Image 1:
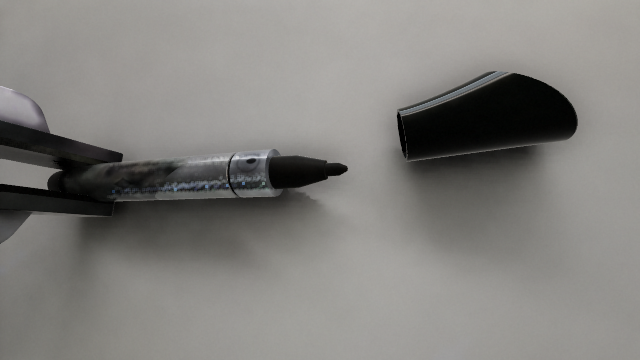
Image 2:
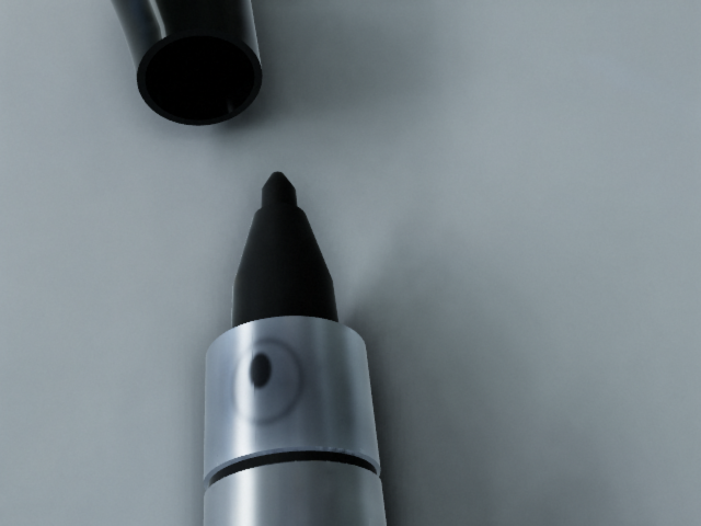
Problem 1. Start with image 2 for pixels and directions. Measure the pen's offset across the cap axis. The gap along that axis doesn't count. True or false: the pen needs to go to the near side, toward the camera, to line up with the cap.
True
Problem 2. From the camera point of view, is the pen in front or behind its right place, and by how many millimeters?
Behind, 0.7 mm
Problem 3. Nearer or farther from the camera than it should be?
farther
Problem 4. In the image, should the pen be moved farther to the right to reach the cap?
No
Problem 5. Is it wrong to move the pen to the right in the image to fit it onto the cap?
Yes
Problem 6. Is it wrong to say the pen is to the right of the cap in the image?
No
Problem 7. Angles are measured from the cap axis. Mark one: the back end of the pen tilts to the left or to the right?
left
